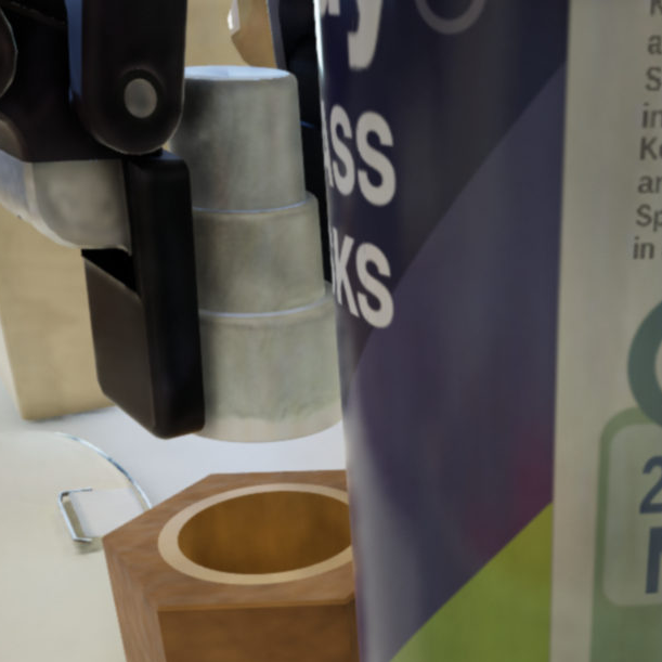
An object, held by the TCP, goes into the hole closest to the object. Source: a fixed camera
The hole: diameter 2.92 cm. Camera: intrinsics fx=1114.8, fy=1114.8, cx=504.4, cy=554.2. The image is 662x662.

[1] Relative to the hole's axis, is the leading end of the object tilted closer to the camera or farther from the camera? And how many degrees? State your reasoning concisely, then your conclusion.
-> If it were straight, the object would be seen about 69° from end-on
It's seen about 68° from end-on
Its tail end leans 69 - 68 = 1° closer to the camera, so its leading end points farther from the camera
Final answer: 1° farther
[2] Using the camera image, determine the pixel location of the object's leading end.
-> [259, 407]
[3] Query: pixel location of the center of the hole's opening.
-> [270, 529]
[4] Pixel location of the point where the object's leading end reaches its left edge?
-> [164, 412]
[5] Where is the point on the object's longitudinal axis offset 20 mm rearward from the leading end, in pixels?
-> [250, 276]
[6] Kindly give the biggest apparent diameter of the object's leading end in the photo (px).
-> 185
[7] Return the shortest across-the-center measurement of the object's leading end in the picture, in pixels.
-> 68
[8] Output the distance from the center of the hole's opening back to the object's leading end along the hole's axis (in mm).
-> 20.8
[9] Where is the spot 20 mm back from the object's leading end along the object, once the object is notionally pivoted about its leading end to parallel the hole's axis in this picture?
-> [244, 276]
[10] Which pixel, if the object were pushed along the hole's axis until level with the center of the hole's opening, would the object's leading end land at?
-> [273, 530]
